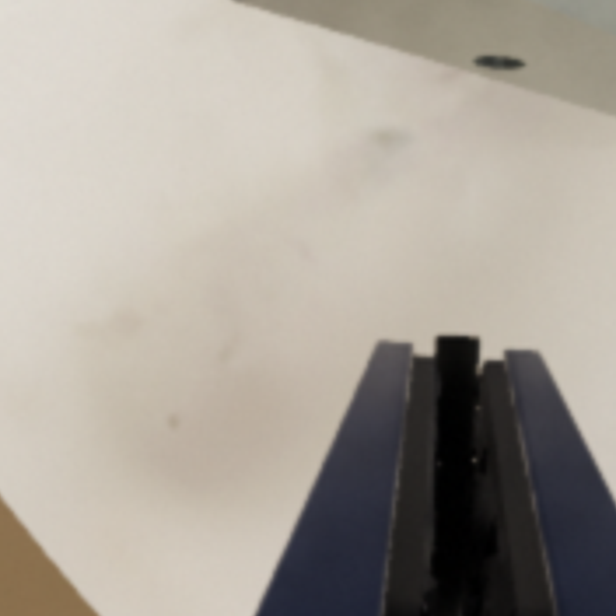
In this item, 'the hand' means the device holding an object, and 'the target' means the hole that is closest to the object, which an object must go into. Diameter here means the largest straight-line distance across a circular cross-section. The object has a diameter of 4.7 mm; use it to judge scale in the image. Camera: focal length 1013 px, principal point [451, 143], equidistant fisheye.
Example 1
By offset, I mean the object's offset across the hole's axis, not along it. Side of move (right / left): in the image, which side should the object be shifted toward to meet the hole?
Right

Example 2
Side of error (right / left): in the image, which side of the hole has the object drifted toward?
Left

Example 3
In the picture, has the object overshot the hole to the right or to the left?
It has overshot to the left.

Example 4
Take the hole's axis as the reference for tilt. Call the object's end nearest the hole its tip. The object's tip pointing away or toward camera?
away

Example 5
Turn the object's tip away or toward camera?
toward

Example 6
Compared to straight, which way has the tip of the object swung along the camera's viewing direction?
Away from the camera
